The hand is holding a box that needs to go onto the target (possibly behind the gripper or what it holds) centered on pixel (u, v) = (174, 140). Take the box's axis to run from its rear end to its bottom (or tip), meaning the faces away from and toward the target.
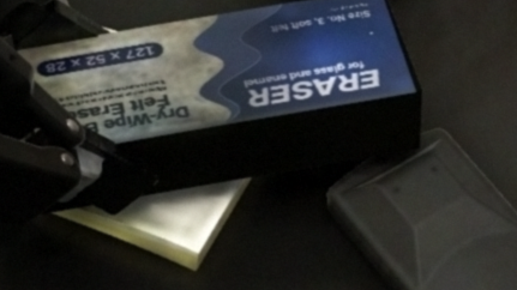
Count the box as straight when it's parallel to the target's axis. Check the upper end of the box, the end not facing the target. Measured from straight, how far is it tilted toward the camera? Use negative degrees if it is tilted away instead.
-3.0°
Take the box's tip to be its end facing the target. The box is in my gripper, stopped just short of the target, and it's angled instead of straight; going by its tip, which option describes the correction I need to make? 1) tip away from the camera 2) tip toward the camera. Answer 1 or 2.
1
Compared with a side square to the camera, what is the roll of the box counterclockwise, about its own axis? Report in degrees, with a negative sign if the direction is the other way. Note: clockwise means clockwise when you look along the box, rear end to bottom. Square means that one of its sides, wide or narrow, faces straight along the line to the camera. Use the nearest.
7.1
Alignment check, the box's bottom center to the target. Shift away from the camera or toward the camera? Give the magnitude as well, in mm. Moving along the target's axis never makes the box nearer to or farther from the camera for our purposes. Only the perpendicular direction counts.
Toward, 1.2 mm
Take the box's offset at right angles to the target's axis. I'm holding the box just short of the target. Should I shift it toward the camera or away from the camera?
I should shift it toward the camera.
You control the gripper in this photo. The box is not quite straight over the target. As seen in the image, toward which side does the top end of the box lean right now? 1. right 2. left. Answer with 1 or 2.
2
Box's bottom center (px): [217, 125]
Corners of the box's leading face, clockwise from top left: [17, 101], [384, 39], [420, 149], [38, 216]
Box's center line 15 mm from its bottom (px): [214, 94]
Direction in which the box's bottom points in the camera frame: [0.01, 0.70, 0.72]
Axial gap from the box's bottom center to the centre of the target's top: 8.2 mm
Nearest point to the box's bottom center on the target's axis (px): [175, 124]
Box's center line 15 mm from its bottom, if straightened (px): [219, 96]
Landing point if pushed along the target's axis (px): [215, 140]
